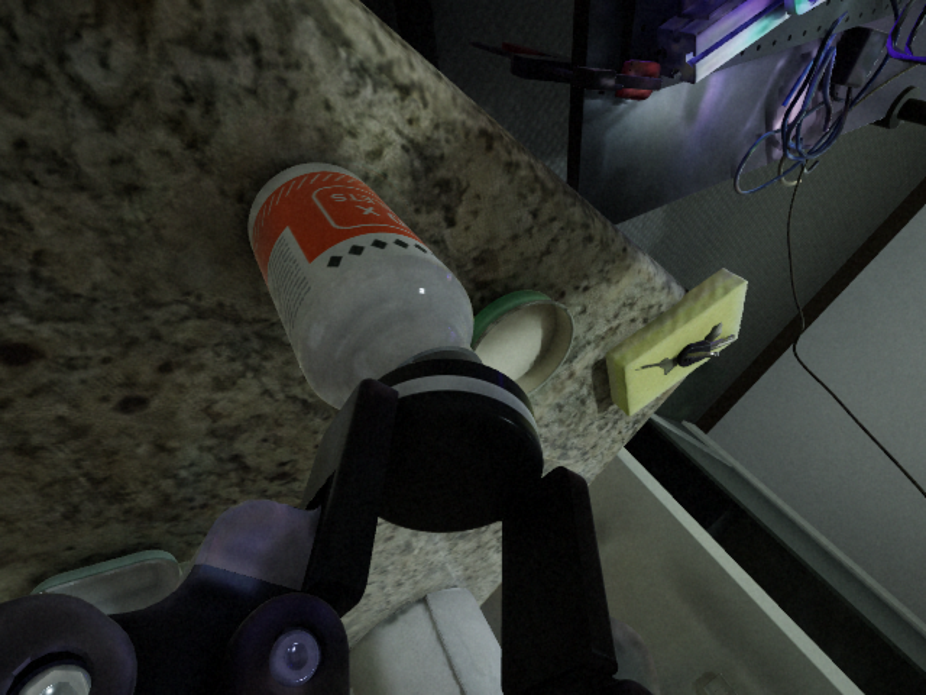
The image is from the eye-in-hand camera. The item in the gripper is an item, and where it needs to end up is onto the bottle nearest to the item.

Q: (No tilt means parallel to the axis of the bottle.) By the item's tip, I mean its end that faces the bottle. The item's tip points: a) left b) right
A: b

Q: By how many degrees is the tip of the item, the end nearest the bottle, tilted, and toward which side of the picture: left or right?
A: 23° to the right

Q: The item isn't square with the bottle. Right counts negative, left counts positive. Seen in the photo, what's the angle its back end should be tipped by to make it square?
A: -23°

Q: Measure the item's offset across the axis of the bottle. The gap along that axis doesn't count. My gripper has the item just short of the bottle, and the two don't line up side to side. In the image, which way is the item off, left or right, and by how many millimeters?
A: Left, 0.9 mm

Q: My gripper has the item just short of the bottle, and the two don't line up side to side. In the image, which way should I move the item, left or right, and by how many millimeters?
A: Right, 0.9 mm

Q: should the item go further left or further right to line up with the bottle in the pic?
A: further right

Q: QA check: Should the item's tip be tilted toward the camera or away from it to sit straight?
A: The tip should be tilted 13° toward the camera.

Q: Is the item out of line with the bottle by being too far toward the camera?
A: Yes

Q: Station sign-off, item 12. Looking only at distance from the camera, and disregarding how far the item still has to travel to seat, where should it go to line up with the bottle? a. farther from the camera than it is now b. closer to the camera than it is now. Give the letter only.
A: a
